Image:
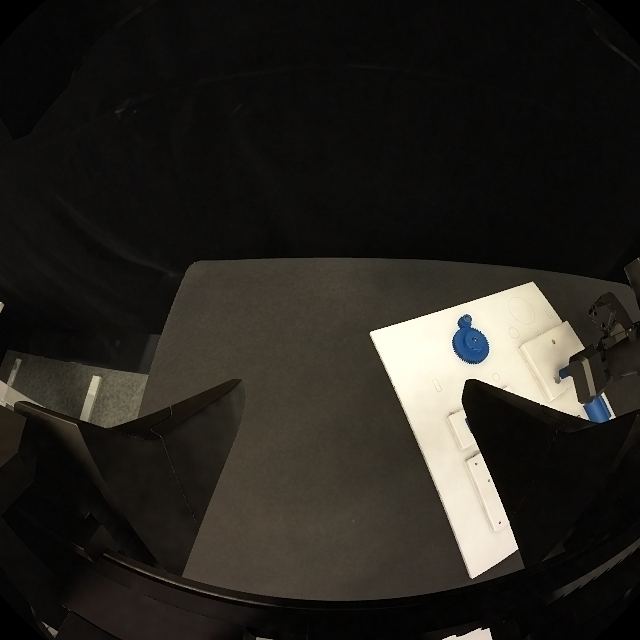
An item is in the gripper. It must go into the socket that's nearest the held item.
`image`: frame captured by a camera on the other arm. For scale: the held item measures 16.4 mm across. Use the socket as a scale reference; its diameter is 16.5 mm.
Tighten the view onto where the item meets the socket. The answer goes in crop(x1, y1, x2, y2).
crop(510, 310, 610, 410)
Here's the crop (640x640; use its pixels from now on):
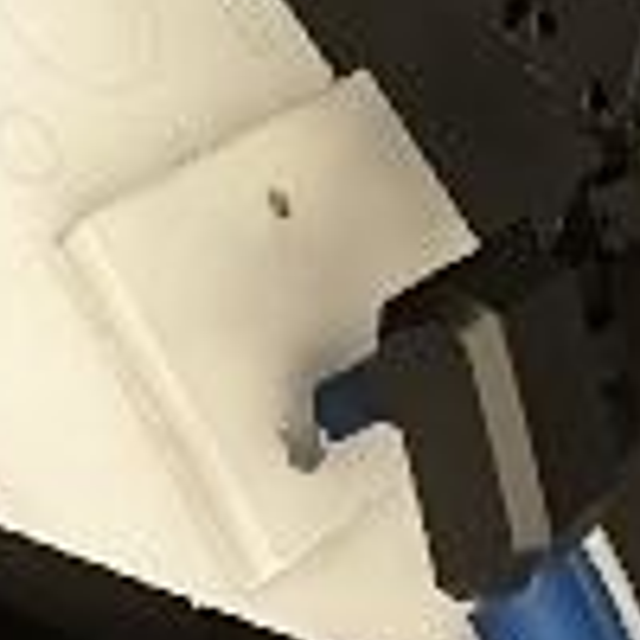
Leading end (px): [330, 411]
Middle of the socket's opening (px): [301, 441]
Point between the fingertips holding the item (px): [377, 386]
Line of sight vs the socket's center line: 48°
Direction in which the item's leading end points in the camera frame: [-0.04, 0.47, 0.88]
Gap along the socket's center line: 4.7 mm
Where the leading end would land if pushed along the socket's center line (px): [319, 419]
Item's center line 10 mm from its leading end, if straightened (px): [353, 394]
